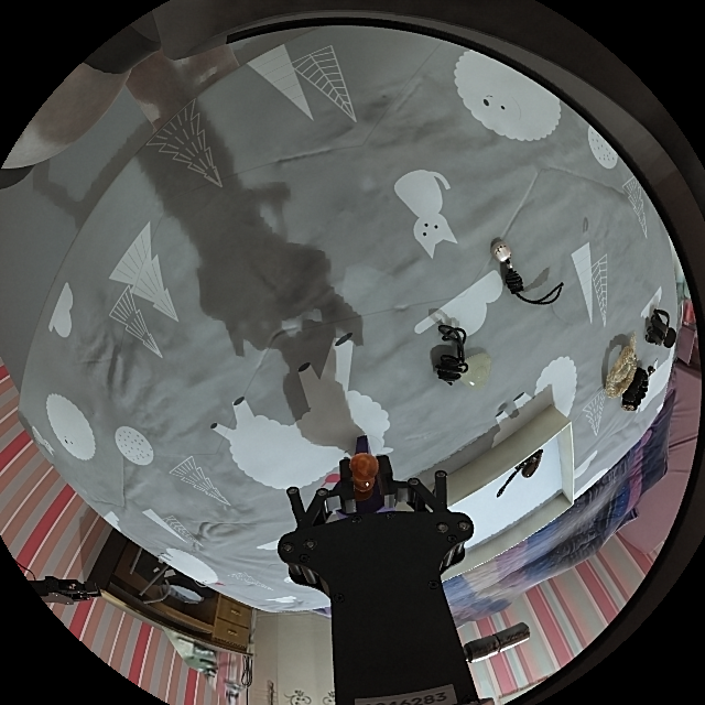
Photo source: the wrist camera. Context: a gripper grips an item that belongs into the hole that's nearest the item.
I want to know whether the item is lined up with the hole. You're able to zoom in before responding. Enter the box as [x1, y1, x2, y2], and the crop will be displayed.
[310, 410, 430, 530]
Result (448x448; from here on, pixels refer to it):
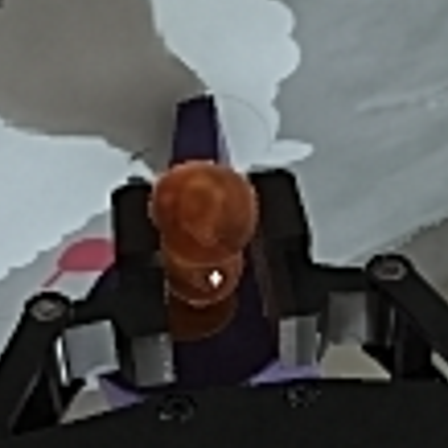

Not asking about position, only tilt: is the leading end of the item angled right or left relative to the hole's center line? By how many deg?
Left, 10°

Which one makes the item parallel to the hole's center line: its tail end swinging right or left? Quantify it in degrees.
Left, 10°

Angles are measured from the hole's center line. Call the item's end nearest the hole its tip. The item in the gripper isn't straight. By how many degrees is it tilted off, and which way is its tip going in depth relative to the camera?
8°, tip away from the camera

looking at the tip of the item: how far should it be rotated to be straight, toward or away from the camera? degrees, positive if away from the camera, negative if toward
-8°

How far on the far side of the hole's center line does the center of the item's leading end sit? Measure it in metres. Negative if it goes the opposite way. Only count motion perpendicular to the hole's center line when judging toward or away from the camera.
-0.002

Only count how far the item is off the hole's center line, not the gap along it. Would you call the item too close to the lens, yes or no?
Yes
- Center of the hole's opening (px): (190,307)
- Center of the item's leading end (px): (199,299)
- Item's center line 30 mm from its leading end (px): (202,200)
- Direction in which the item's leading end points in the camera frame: [0.01, 0.88, 0.47]
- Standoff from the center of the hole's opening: 0.004 m
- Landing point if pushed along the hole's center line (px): (204,312)
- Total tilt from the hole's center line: 13°
